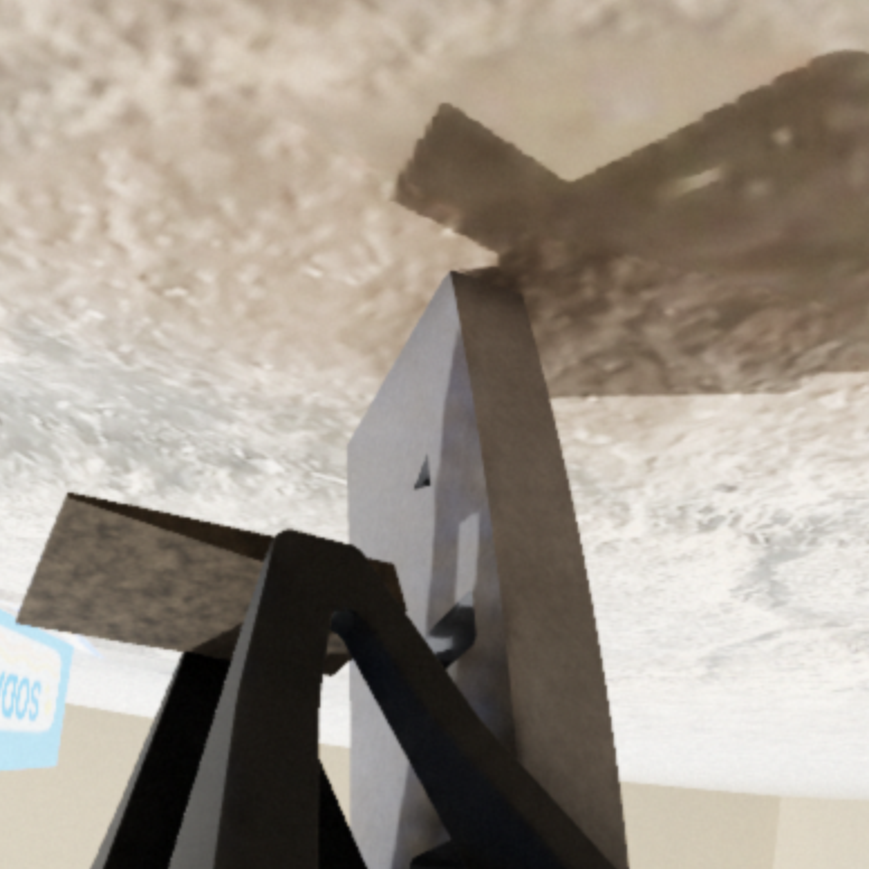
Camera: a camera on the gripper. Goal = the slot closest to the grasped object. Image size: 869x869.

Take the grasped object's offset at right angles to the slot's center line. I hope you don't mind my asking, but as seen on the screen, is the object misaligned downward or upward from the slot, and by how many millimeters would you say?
Upward, 2.3 mm
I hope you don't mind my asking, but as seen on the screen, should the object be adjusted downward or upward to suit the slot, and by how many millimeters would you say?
Downward, 2.3 mm
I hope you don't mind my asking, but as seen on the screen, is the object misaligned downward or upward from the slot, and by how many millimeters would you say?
Upward, 2.3 mm
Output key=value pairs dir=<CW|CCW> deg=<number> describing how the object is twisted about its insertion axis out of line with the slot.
dir=CCW deg=4
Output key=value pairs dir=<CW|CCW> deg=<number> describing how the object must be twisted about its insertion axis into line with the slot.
dir=CW deg=4
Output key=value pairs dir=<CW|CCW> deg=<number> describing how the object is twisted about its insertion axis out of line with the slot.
dir=CCW deg=4
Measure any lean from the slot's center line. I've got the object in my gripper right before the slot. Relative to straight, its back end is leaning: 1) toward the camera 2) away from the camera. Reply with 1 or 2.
1
